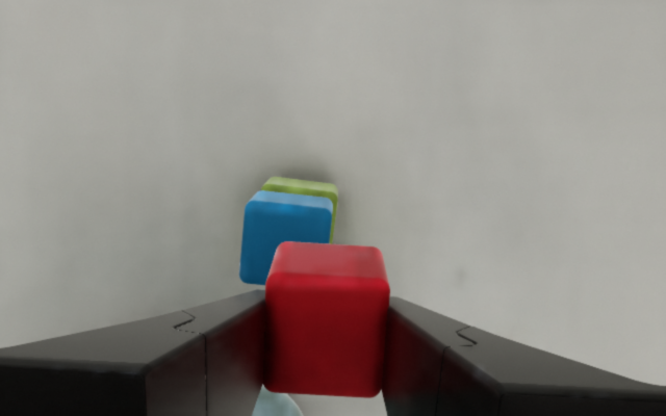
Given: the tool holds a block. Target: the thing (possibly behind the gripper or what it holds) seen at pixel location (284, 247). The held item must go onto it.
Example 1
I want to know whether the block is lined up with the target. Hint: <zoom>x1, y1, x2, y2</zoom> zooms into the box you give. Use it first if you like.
<zoom>190, 120, 480, 410</zoom>
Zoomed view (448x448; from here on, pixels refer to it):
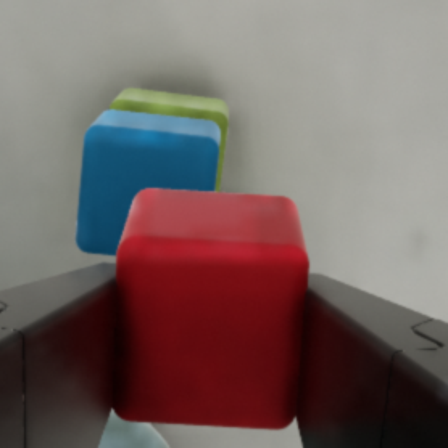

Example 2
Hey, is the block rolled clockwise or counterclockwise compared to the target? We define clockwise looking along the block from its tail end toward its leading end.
Counterclockwise

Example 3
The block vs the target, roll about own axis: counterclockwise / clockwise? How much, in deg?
3° counterclockwise

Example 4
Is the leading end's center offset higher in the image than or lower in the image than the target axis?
Lower

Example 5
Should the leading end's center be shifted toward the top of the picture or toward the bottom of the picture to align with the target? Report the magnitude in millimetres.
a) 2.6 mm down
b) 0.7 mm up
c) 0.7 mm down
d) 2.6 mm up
d

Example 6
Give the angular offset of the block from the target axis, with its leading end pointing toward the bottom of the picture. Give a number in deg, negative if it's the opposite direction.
-4

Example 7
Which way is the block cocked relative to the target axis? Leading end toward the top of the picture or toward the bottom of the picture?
Up

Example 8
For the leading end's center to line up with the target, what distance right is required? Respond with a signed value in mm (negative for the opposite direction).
-13.4

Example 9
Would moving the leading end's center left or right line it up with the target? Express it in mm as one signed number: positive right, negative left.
-13.4

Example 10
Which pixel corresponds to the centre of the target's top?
(145, 198)

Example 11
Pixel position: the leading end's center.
(211, 268)

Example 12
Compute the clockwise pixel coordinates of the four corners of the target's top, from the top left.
(86, 128), (217, 143), (203, 266), (74, 251)

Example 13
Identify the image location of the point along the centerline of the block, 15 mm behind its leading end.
(209, 307)

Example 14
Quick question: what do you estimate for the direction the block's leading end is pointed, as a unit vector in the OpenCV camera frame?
[0.01, -0.24, 0.97]

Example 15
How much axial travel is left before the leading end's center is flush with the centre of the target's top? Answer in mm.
Can't tell exactly when looking along the axis: probably 24 to 43 mm. A side view would help.

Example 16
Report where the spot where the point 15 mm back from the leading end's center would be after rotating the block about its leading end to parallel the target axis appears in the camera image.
(210, 300)

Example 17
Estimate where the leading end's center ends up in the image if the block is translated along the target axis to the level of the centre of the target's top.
(214, 211)

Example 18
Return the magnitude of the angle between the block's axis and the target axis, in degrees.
4
